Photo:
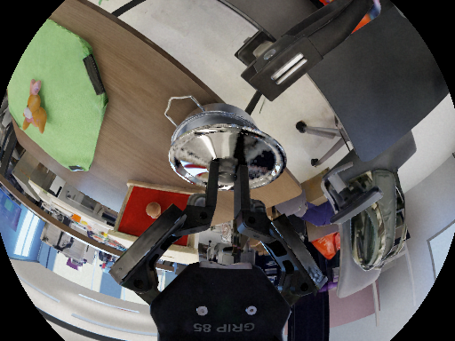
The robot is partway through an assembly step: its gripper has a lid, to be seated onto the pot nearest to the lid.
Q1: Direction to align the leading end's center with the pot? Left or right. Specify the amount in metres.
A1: left, 0.0095 m

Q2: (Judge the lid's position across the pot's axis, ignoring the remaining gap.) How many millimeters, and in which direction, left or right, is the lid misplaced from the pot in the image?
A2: 9.5 mm, right

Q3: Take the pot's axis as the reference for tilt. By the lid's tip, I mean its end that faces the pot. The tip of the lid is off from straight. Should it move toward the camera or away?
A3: away

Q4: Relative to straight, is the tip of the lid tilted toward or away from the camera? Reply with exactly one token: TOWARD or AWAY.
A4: TOWARD

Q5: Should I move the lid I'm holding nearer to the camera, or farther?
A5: I should move it farther.

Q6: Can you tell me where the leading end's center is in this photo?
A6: [227, 164]

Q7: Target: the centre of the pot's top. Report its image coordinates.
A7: [217, 154]

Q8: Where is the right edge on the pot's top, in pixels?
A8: [265, 158]

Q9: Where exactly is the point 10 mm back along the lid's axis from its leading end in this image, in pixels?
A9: [226, 175]

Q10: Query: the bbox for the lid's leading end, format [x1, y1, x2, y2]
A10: [176, 128, 278, 185]

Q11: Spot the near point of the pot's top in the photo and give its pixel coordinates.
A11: [220, 111]

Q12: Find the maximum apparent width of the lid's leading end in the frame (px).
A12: 102 px

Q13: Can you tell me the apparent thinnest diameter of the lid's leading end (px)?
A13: 57 px

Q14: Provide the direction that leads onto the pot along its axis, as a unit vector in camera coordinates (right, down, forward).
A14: [0.04, -0.76, 0.65]

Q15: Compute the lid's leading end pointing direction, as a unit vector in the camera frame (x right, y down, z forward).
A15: [0.05, -0.87, 0.50]

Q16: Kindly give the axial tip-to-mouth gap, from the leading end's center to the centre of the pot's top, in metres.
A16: 0.0268 m

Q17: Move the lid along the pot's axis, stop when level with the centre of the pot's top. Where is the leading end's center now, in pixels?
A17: [228, 144]

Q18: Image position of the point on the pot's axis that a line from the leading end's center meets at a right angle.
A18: [215, 174]
